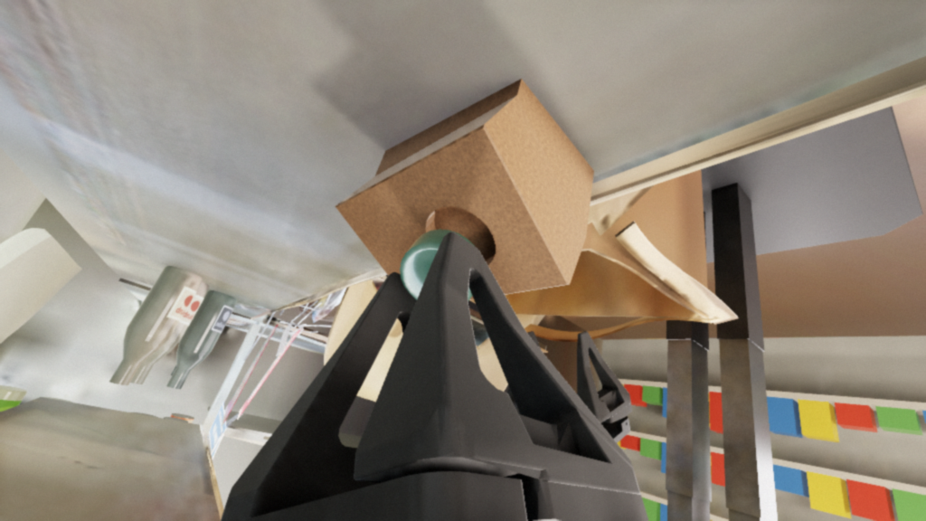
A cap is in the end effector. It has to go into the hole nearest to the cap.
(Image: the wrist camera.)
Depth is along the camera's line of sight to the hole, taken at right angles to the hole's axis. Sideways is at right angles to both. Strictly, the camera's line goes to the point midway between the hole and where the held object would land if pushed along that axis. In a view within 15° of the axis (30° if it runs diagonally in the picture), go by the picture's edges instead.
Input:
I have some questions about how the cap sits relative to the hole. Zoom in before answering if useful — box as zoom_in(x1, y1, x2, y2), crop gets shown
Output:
zoom_in(390, 160, 530, 300)
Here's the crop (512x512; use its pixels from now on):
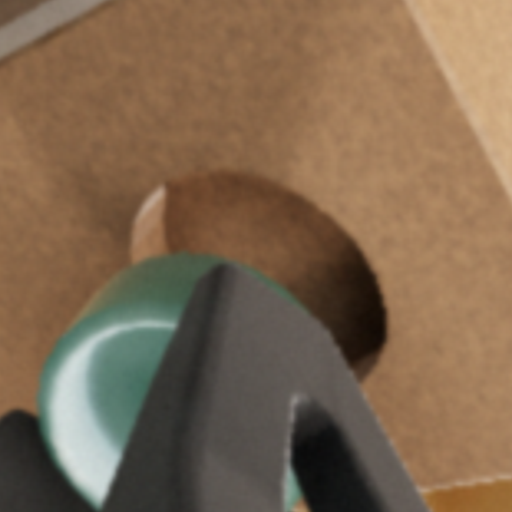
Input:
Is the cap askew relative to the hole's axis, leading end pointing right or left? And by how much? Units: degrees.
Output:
Left, 4°
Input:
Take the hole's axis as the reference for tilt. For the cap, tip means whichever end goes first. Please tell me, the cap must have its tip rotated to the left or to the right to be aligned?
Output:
To the right.
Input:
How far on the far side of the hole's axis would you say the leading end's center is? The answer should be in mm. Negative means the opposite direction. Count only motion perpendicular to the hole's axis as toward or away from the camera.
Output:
5
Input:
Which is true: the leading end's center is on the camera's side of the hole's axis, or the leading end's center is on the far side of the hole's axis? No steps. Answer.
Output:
Far side
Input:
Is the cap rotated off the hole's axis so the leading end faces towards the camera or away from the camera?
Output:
Away
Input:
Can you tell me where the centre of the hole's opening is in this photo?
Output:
(254, 293)
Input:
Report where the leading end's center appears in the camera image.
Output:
(204, 375)
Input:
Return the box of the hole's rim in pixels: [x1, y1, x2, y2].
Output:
[130, 169, 385, 404]
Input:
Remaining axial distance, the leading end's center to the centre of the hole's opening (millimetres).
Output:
9 mm
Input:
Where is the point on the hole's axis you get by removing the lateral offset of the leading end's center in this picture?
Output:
(216, 343)
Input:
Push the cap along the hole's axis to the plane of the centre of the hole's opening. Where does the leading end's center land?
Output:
(242, 326)
